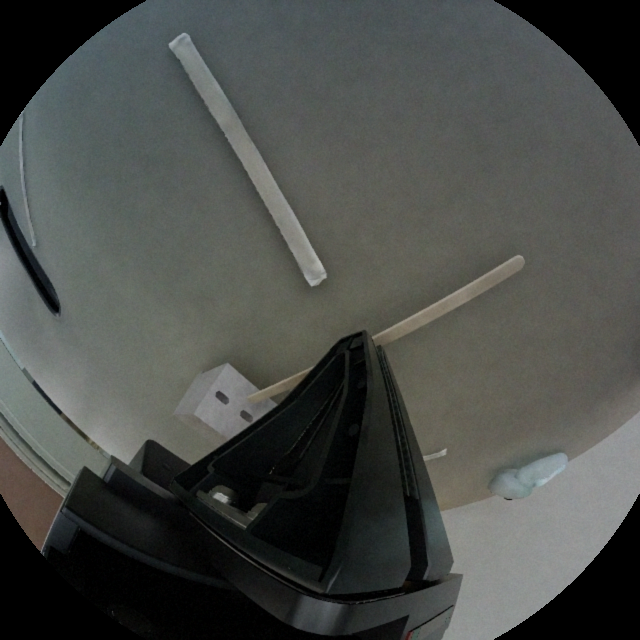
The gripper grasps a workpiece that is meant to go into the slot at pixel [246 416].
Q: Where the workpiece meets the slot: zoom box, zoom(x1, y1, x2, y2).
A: zoom(190, 340, 290, 440)
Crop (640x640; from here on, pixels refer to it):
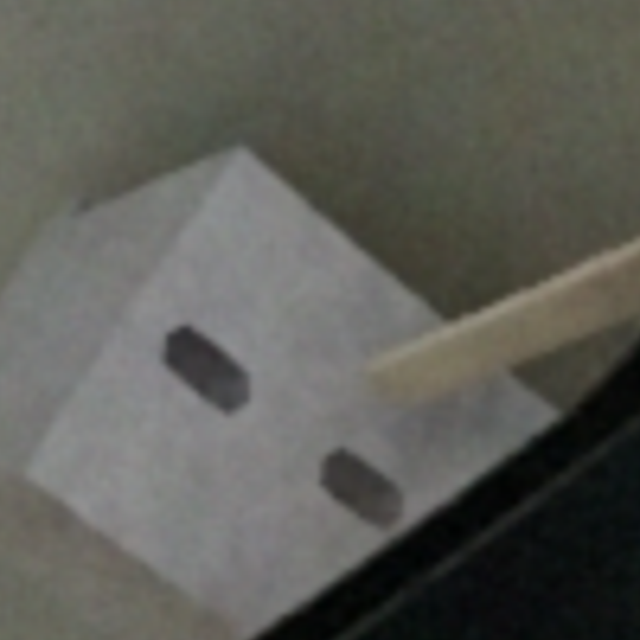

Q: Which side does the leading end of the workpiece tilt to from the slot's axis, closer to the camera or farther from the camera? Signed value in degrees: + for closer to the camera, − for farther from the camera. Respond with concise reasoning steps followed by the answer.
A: Leading end at (375, 390)
20 mm back along its center line: (529, 324)
If it were straight, that would be at (507, 371)
The difference has a component of 31.5 px farther from the camera
At about 10.79 px/mm, that's 31.5 / 10.79 = 2.9 mm
Its rear end leans asin(2.9 / 20) = 8° that way, so its leading end points closer to the camera
Answer: 8

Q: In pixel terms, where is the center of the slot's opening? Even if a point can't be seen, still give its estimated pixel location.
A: (362, 488)

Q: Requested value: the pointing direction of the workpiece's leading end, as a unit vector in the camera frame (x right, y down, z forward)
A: [-0.77, 0.46, 0.45]

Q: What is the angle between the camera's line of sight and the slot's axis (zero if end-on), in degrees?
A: 29

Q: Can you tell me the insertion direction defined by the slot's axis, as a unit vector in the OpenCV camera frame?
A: [-0.71, 0.32, 0.63]

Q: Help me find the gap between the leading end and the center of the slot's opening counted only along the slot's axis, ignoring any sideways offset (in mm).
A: 4.2

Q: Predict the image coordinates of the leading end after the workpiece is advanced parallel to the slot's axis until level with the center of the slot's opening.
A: (352, 393)
